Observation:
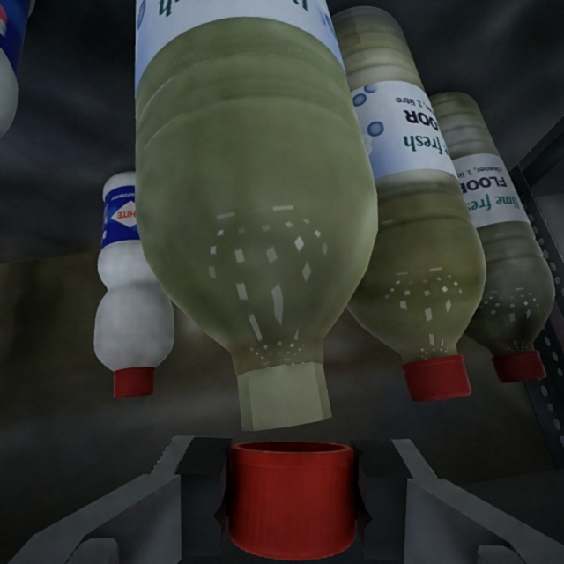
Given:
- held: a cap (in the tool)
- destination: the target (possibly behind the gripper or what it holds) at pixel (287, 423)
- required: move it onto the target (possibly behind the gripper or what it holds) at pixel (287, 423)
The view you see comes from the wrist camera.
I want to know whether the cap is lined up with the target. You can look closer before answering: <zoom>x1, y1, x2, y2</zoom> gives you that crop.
<zoom>160, 354, 370, 564</zoom>
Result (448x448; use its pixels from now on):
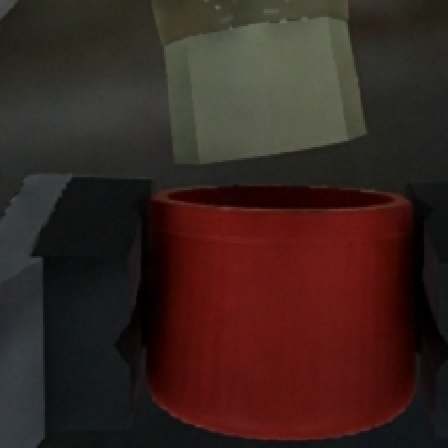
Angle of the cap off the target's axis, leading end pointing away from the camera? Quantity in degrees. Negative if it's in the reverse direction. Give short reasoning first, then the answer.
Leading end at (280, 196)
10 mm back along its center line: (280, 294)
If it were straight, that would be at (293, 293)
The difference has a component of 0.4 px toward the camera
At about 2.2 px/mm, that's 0.4 / 2.2 = 0.2 mm
Its back end leans asin(0.2 / 10) = 1° that way, so its leading end points away from the camera
Final answer: 1
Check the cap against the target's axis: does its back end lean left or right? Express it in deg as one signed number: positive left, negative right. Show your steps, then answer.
Leading end at (280, 196)
10 mm back along its center line: (280, 294)
If it were straight, that would be at (293, 293)
The difference has a component of 13.4 px left
At about 8.86 px/mm, that's 13.4 / 8.86 = 1.5 mm
Its back end leans asin(1.5 / 10) = 9° that way, so its leading end points right
Final answer: 9
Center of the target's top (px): (270, 148)
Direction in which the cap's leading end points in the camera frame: [0.01, -0.93, 0.36]
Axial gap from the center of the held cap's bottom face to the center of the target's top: 4.8 mm
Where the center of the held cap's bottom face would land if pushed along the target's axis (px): (274, 152)
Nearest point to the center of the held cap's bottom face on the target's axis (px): (275, 188)
